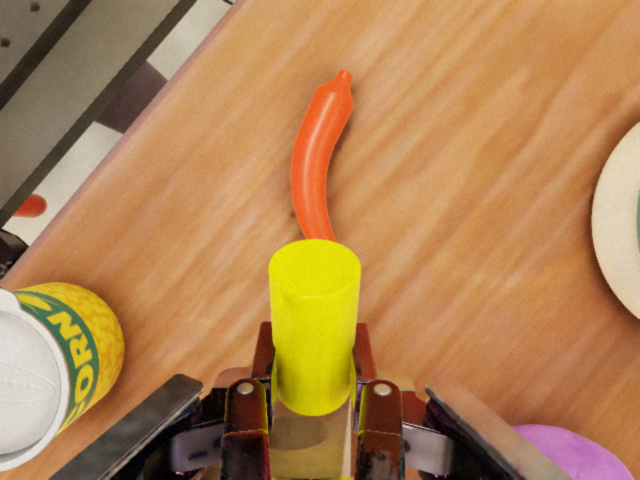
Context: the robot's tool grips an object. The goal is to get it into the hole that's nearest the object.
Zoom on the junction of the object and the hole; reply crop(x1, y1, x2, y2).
crop(190, 190, 480, 480)
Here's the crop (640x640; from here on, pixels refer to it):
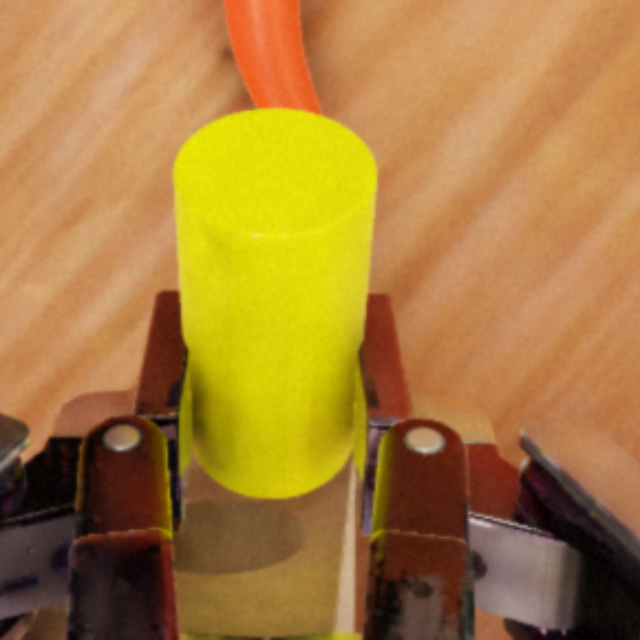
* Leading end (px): (271, 426)
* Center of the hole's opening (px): (220, 534)
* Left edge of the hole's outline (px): (133, 535)
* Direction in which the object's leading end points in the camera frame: [-0.02, 0.81, 0.59]
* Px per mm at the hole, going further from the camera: 2.4
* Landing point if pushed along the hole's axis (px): (271, 534)
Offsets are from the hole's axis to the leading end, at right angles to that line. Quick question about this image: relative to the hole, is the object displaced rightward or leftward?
It's displaced rightward.
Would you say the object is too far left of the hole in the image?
No
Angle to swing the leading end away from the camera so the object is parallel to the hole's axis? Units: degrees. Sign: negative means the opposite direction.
-34
